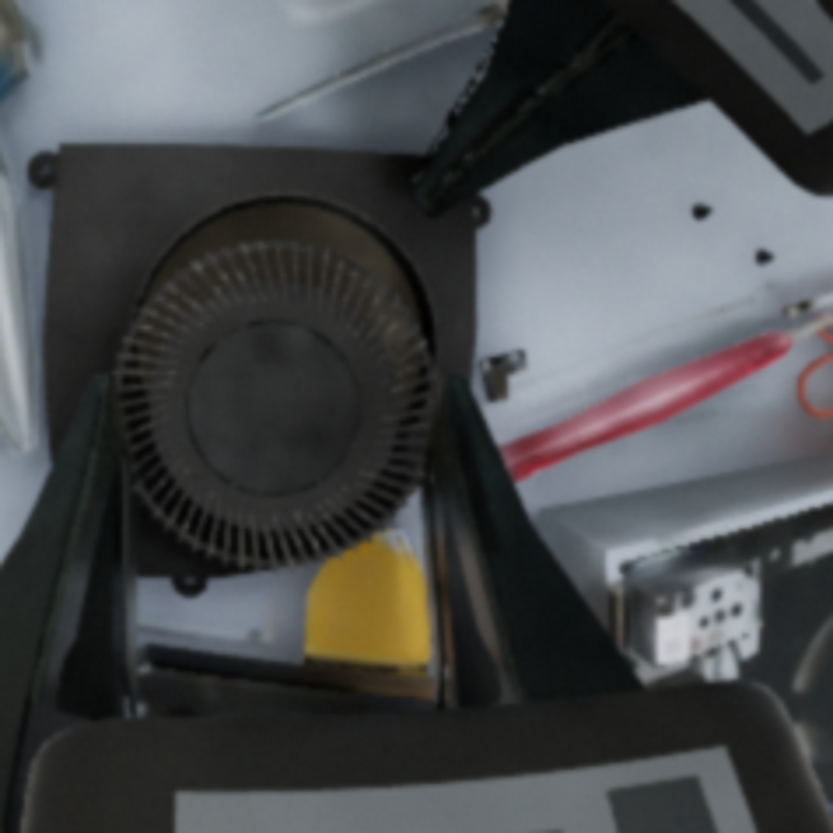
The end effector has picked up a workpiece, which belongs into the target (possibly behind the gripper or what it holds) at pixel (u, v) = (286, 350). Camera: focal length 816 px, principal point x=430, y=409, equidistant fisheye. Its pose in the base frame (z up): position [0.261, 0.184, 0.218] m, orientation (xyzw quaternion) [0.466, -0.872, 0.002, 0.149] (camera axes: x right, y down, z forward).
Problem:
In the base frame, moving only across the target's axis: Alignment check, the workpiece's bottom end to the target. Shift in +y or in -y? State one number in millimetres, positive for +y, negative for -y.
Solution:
-7.9
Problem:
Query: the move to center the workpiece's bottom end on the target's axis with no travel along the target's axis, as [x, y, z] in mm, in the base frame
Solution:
[5.7, -7.9, 0.0]
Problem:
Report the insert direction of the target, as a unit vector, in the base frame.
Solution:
[0.00, 0.00, -1.00]
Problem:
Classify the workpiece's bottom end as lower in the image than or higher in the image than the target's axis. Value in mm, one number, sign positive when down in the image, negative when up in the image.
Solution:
9.1
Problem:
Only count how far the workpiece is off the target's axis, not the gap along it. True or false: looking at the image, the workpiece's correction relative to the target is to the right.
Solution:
True
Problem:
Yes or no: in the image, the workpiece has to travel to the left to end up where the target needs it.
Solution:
No
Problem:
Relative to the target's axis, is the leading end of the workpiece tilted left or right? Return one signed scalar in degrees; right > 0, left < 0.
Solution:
6
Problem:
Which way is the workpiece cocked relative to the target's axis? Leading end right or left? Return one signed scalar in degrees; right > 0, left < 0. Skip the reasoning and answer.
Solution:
6
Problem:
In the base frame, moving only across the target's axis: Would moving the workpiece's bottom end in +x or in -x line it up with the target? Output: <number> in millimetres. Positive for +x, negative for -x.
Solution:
5.7
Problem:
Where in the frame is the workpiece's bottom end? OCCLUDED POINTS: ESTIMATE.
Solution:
x=274, y=406
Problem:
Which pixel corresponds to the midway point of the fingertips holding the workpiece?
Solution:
x=273, y=399
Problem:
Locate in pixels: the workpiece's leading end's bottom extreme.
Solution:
x=279, y=565
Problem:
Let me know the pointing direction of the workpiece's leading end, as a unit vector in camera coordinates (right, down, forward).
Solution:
[-0.15, -0.09, 0.98]
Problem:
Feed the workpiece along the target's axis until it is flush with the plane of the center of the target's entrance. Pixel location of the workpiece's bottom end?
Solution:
x=269, y=397
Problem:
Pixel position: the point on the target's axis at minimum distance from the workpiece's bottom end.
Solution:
x=292, y=355
